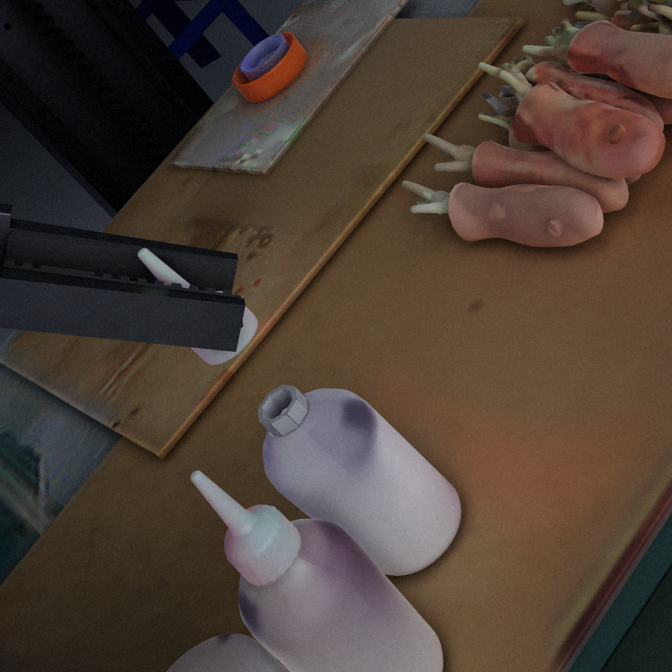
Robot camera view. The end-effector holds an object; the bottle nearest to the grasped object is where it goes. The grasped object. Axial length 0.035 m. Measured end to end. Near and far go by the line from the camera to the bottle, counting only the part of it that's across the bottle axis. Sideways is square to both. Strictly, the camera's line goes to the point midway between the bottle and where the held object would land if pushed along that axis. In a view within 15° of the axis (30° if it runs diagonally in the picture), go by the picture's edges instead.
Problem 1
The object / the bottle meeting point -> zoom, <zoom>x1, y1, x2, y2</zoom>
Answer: <zoom>80, 200, 340, 460</zoom>
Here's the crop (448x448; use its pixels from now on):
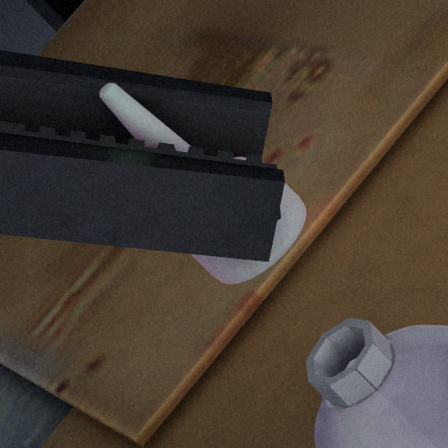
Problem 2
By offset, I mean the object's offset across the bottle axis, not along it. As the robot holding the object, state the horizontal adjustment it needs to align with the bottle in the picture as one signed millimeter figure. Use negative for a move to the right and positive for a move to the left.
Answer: +3.1 mm
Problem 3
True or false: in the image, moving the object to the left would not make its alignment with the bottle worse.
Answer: True
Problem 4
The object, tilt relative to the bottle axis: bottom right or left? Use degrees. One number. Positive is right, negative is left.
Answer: +0.9
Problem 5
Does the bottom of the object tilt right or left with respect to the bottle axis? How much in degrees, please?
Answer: 0.9° right
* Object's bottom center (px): [263, 242]
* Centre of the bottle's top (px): [339, 350]
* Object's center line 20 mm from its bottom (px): [175, 155]
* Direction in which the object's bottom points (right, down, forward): [0.56, 0.61, 0.57]
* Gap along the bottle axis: 0.0228 m
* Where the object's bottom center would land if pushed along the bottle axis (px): [354, 337]
